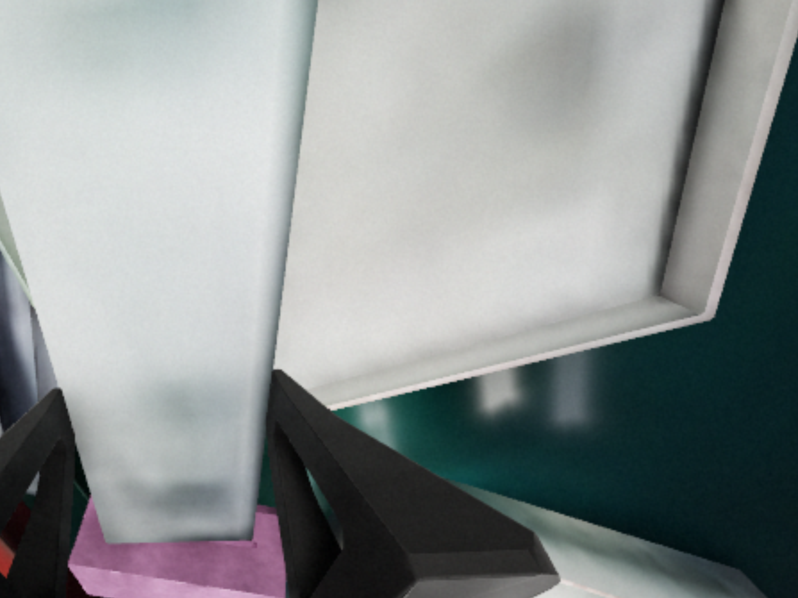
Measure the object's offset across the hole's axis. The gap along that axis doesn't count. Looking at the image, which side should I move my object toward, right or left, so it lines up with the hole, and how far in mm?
Right, 2.7 mm
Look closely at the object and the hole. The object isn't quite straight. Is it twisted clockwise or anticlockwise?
anticlockwise
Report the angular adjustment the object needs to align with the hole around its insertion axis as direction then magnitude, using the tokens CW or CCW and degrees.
CW 10
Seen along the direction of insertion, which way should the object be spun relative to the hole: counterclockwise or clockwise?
It should be spun clockwise.
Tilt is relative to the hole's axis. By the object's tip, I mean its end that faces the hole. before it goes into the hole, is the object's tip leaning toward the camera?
yes
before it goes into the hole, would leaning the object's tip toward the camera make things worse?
yes
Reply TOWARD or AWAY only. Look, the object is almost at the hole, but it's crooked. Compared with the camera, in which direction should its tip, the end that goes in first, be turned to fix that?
AWAY
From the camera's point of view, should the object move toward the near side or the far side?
Toward the far side.
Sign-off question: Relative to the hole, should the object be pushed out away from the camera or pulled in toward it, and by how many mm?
Out away from the camera, 5.4 mm
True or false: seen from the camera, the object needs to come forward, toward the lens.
False
